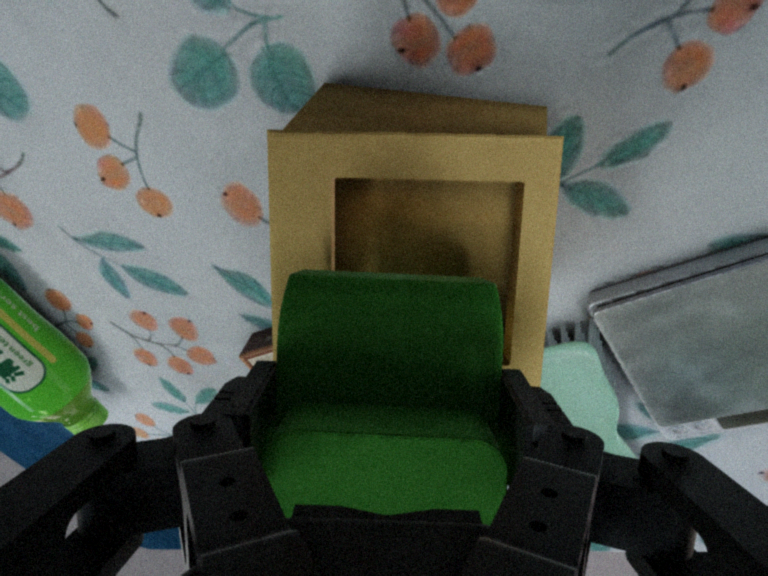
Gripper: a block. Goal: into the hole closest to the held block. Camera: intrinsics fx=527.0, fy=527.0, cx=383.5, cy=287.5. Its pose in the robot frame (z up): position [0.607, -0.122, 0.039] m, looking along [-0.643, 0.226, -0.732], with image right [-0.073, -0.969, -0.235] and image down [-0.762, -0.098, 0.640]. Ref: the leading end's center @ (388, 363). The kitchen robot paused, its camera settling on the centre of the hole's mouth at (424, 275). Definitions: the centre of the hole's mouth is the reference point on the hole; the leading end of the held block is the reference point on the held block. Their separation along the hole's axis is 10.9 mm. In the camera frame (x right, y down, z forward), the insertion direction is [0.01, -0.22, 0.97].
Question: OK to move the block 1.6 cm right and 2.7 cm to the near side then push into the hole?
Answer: No. Swing the block's back end 8° to the far side, pivoting on its leading end. Then make that move, and slide it straight in.
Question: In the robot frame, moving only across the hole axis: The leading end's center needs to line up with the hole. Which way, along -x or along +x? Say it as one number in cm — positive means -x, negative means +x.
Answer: -2.5
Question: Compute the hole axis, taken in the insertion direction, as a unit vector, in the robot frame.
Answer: [-0.46, 0.23, -0.86]
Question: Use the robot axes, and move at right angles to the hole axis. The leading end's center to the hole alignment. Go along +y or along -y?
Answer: -y
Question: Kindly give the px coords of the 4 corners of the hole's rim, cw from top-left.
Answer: (331, 177), (524, 181), (510, 365), (331, 361)
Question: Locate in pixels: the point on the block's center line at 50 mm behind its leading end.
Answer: (387, 409)
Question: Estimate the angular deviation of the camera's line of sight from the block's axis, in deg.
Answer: 13°
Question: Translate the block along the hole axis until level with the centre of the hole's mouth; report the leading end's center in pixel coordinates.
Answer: (388, 352)
